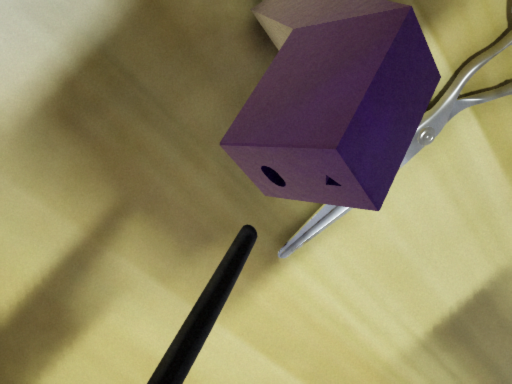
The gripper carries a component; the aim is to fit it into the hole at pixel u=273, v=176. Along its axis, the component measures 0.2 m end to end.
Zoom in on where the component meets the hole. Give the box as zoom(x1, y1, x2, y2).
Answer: zoom(120, 100, 400, 380)
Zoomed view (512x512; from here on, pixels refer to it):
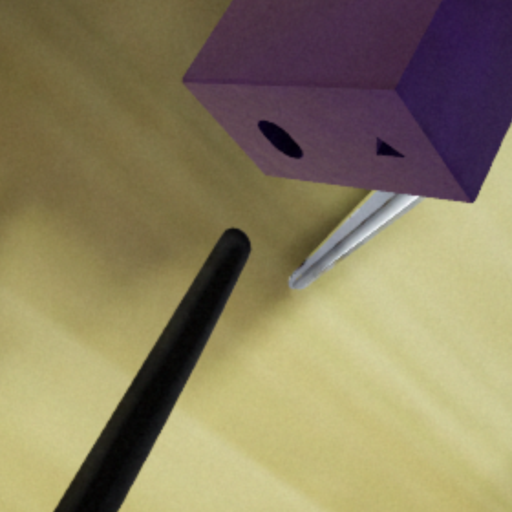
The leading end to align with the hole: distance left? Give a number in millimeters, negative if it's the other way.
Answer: 1.5
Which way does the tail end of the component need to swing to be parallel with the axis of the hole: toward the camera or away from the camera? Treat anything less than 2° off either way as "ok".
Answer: ok
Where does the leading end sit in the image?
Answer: (242, 232)
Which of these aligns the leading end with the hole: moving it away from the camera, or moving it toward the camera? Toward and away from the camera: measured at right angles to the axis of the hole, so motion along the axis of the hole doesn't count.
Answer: away
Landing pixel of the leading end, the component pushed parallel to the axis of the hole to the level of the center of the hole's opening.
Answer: (303, 126)
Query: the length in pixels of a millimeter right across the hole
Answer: 8.3
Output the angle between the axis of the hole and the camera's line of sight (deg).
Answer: 66°
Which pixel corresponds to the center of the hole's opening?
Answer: (280, 139)
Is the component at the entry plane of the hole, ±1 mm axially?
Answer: no
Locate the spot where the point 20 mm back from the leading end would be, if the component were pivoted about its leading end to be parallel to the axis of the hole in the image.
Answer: (147, 399)
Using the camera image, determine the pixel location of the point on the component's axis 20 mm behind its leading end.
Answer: (148, 400)
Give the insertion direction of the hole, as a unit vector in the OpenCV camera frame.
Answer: [0.47, -0.80, 0.36]
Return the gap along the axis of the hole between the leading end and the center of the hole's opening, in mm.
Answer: 14.6 mm
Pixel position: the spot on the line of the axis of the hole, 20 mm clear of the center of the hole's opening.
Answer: (199, 280)
